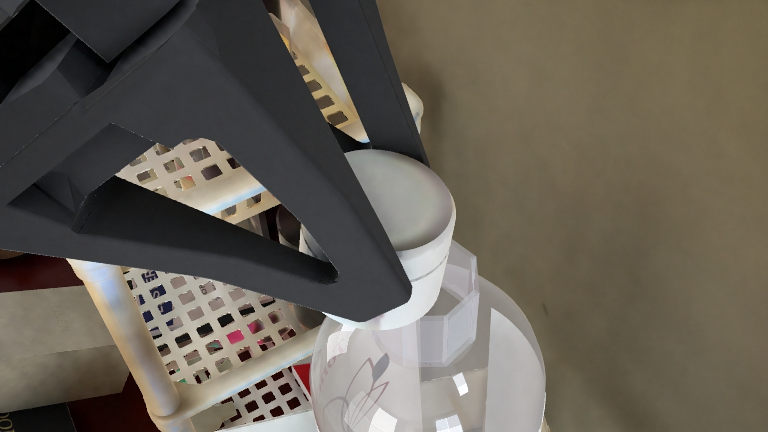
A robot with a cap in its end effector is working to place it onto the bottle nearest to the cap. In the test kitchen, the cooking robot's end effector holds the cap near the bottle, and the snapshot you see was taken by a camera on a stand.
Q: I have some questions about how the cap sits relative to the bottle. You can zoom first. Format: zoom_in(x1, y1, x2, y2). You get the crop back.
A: zoom_in(180, 82, 530, 432)
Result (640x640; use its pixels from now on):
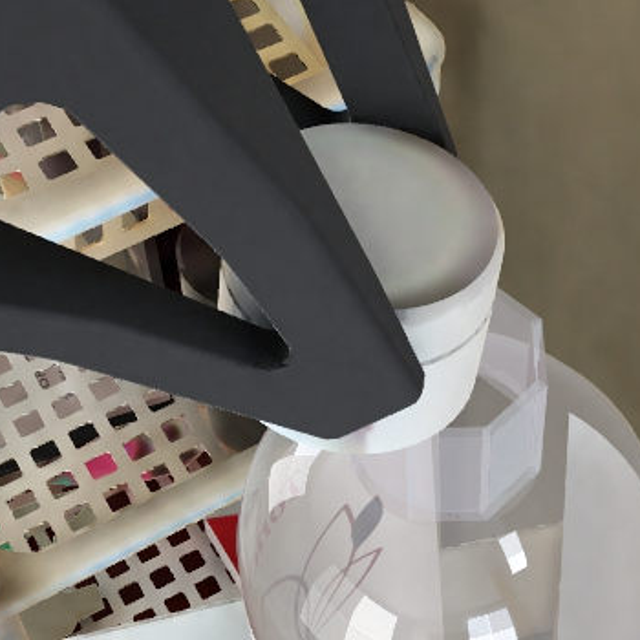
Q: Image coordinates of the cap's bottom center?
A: (347, 348)
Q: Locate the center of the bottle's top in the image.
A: (445, 353)
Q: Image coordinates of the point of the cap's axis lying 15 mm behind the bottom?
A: (364, 263)
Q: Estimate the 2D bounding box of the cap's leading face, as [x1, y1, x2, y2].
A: [216, 253, 476, 454]
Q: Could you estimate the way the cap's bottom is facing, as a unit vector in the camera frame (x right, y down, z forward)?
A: [-0.14, 0.70, 0.70]
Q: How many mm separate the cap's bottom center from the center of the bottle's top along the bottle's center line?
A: 6.7 mm
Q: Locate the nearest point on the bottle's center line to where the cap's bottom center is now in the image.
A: (446, 321)
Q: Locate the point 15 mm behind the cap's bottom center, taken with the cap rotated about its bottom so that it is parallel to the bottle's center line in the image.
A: (343, 272)
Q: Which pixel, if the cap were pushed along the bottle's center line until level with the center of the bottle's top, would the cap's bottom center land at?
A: (349, 380)
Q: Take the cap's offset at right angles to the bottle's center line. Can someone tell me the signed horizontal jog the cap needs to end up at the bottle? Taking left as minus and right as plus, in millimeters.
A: +12.2 mm
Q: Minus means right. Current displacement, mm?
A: 12.2 mm
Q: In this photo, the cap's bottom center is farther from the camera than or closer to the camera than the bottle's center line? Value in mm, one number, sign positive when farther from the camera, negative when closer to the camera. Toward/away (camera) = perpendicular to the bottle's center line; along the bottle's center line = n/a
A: -3.9
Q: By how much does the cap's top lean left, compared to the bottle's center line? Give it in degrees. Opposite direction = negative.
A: -9
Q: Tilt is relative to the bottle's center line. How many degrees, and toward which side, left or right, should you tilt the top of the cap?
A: 9 degrees, left
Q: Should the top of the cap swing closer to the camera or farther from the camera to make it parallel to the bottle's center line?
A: closer
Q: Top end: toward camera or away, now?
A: away
